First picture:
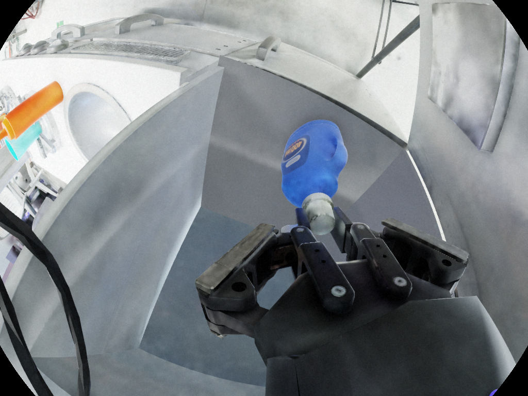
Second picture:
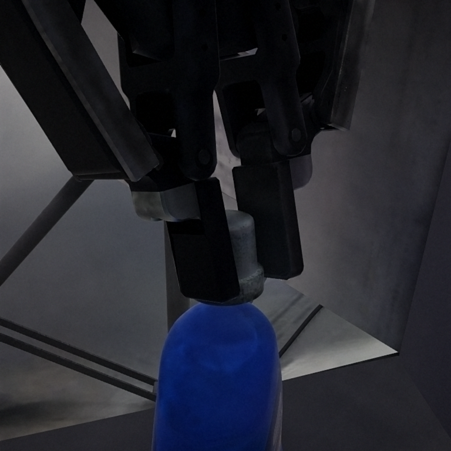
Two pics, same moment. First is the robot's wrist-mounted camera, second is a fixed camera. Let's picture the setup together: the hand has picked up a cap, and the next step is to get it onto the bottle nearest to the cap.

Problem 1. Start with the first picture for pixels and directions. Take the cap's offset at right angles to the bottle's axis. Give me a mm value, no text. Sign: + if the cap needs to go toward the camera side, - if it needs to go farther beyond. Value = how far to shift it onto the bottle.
-4
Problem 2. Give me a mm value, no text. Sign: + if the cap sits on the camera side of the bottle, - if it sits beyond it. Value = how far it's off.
4
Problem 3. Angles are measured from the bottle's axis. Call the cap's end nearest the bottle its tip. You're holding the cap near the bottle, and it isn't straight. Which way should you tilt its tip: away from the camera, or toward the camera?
toward
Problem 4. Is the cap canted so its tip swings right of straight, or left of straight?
Left
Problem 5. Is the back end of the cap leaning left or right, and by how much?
Right, 10°
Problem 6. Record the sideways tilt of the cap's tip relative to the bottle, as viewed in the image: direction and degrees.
Left, 10°
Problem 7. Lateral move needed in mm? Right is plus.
-6 mm
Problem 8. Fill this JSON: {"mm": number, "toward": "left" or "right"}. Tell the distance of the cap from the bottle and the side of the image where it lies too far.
{"mm": 6, "toward": "right"}
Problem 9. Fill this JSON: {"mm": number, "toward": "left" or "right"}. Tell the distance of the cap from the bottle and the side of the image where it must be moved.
{"mm": 6, "toward": "left"}
